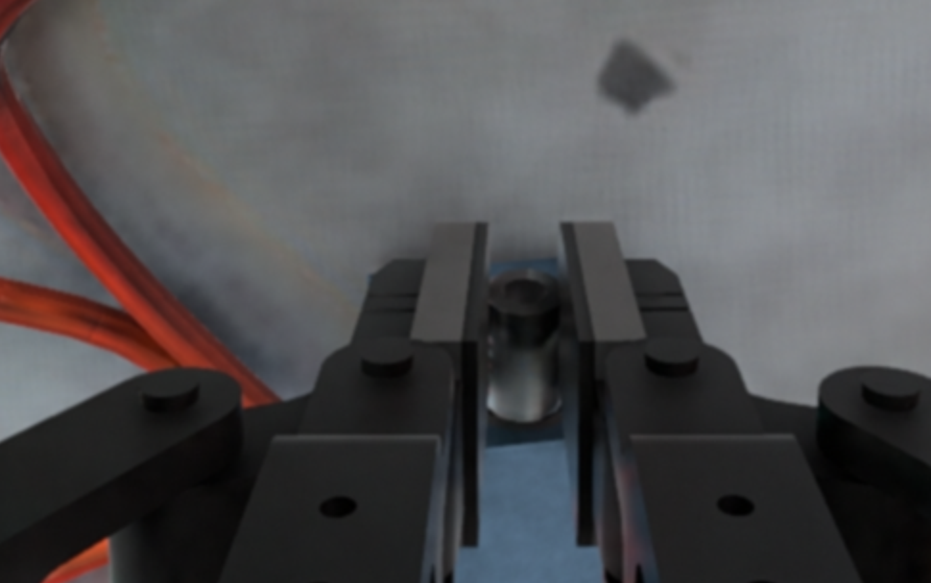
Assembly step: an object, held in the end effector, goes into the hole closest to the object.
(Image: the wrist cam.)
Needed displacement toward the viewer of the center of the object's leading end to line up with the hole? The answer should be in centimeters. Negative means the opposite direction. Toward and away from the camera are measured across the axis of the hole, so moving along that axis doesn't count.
-0.5
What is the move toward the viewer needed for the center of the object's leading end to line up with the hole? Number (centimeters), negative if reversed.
-0.5
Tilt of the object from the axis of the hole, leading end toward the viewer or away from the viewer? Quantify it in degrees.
Away, 1°
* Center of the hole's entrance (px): x=522, y=386
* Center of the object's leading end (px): x=523, y=403
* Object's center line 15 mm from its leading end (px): x=524, y=305
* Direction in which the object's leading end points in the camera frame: [0.00, 0.94, 0.35]
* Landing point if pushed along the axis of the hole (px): x=523, y=413
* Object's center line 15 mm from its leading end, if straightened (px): x=523, y=305
